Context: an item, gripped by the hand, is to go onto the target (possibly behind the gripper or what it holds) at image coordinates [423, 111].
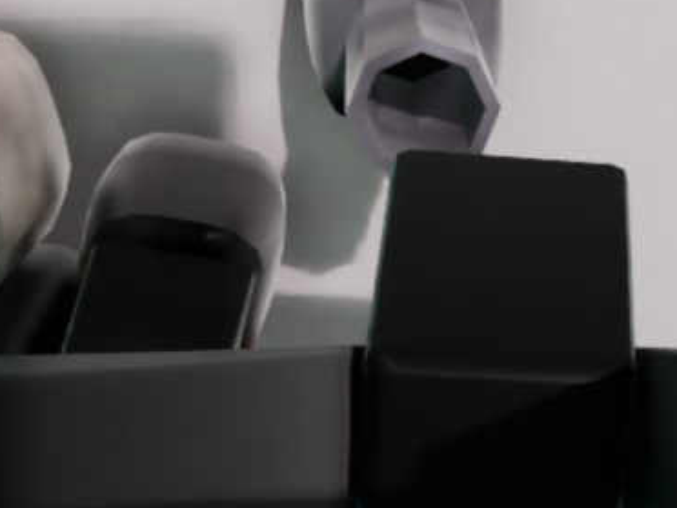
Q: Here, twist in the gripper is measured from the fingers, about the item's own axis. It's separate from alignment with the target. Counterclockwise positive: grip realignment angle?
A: +3°
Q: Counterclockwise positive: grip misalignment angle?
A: -3°
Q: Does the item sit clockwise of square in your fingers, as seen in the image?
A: Yes
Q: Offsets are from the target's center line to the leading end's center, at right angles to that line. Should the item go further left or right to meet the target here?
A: left
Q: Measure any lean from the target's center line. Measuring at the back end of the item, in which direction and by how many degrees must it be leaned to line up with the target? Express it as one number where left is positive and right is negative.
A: -7°
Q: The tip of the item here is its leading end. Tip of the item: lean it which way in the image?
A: Left
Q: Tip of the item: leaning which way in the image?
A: Right
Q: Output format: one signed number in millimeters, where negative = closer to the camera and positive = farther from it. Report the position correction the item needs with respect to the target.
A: -7.3
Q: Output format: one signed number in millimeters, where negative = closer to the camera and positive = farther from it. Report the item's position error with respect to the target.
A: 7.3
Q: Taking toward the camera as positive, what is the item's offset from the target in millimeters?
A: -7.3 mm
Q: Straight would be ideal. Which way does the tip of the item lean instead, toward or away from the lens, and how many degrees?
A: Away from the lens, 3°
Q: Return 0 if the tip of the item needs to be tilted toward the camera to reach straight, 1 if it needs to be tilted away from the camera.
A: 0
